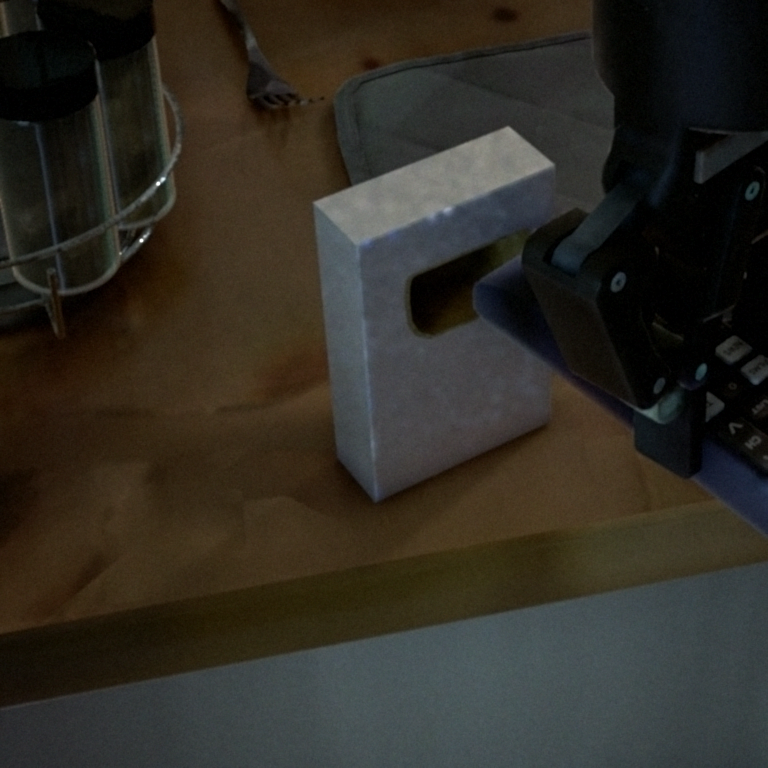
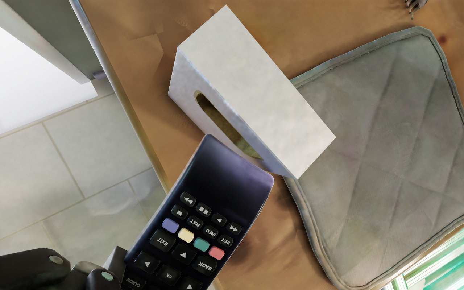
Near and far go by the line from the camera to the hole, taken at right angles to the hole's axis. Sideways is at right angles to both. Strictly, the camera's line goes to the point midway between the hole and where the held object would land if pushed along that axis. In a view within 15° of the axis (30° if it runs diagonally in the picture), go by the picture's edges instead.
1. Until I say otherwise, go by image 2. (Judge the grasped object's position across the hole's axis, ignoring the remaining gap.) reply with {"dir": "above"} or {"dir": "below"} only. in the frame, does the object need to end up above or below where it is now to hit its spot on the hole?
{"dir": "above"}

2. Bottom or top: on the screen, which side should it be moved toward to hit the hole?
top

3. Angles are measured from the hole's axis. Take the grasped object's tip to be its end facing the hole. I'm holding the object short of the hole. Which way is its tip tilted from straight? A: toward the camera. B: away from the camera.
A

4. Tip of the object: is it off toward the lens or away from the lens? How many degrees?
Toward the lens, 10°

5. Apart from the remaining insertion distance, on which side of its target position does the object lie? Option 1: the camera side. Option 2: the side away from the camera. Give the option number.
1

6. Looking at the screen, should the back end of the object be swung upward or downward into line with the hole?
upward
